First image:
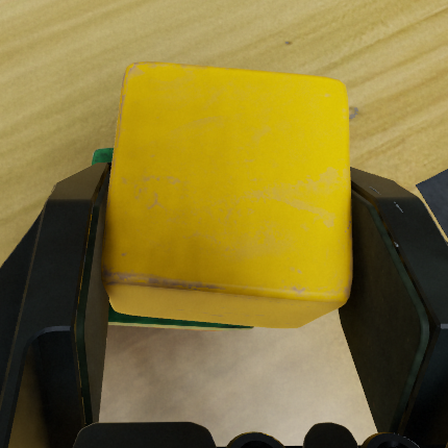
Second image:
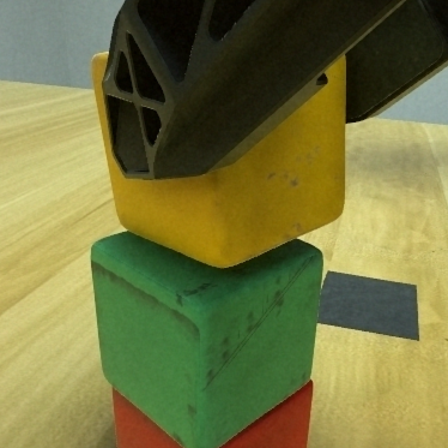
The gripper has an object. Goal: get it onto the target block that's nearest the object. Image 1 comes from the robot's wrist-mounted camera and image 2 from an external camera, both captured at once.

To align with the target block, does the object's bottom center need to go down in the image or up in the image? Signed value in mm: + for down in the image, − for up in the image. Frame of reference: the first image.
+0.3
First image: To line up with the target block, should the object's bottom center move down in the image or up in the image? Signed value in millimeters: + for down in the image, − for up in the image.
+0.3
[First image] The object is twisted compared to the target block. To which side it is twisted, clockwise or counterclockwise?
Clockwise
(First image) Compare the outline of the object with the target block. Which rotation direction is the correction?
Counterclockwise
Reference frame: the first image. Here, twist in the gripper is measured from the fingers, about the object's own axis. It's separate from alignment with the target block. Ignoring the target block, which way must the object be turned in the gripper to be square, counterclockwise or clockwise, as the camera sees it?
It must be turned counterclockwise in the gripper.
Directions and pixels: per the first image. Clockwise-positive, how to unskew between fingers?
-6°
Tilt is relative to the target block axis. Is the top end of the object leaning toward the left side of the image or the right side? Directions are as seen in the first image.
Left side
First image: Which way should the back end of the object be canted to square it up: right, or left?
It should be canted right.
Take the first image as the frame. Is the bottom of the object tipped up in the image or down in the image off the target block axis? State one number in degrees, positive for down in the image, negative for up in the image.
+6
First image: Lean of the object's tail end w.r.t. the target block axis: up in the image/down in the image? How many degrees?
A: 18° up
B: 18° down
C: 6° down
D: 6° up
D
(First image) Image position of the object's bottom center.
(210, 231)
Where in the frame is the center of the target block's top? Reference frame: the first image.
(173, 234)
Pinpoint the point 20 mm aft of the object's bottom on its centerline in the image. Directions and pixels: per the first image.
(219, 205)
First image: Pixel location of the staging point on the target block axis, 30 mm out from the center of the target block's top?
(187, 209)
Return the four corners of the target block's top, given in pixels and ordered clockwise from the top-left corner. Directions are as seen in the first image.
(91, 144), (261, 155), (260, 330), (77, 320)
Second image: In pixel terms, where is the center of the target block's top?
(209, 244)
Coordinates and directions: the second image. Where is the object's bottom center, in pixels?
(232, 223)
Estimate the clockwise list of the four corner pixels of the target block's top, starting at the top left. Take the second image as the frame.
(85, 239), (215, 203), (328, 248), (199, 307)
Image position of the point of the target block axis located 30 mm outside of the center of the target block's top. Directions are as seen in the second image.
(210, 114)
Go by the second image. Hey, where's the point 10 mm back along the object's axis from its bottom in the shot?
(228, 183)
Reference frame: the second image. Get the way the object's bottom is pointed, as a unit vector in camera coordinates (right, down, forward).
[0.04, 0.91, 0.40]
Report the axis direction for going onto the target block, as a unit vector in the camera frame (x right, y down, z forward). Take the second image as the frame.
[-0.07, 0.90, 0.42]
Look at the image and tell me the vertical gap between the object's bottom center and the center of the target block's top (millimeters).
3.0
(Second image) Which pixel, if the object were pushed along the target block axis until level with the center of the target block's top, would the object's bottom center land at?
(231, 234)
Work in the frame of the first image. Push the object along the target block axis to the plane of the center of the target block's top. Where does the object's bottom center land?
(208, 233)
